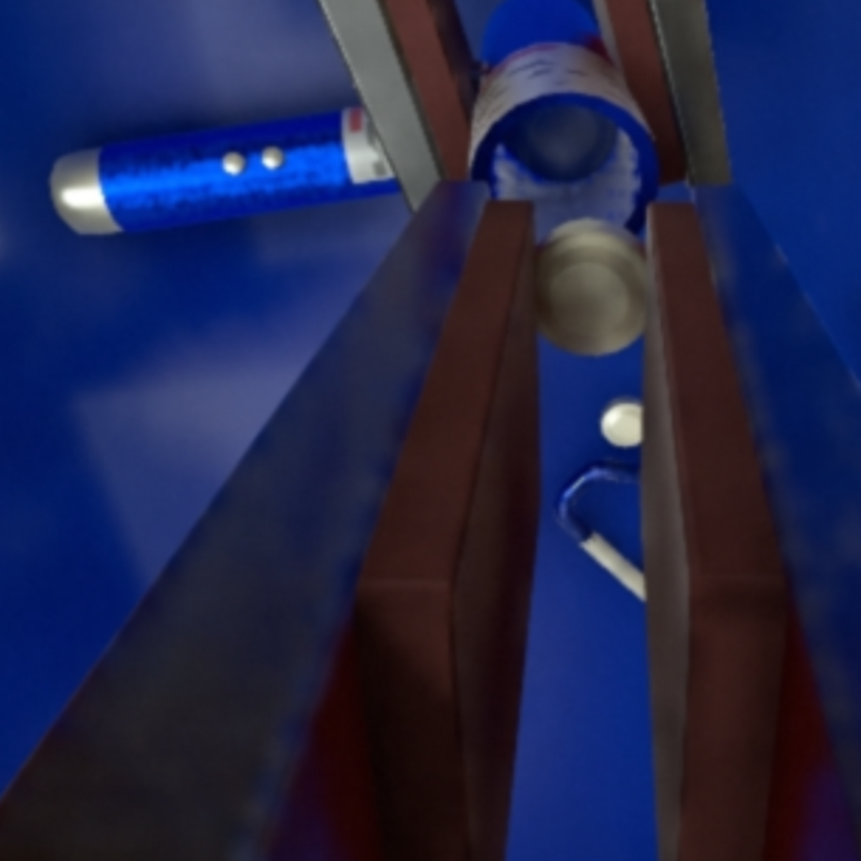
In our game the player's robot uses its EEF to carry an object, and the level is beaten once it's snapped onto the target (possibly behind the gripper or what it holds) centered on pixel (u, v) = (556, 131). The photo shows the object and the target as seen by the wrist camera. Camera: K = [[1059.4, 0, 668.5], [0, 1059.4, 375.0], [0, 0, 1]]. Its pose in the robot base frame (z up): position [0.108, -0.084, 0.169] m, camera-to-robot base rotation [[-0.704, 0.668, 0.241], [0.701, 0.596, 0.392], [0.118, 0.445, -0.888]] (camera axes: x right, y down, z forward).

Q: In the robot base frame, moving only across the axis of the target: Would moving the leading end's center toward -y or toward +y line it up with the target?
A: -y

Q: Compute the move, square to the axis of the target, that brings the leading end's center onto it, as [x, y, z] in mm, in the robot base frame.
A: [-3.1, -5.5, 0.0]

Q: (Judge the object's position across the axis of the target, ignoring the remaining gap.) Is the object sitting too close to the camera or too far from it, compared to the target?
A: Too far

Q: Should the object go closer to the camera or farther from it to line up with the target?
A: Closer
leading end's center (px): (591, 279)
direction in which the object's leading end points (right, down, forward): [-0.04, -0.44, 0.90]
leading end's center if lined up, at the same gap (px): (562, 194)
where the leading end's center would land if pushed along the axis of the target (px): (580, 204)
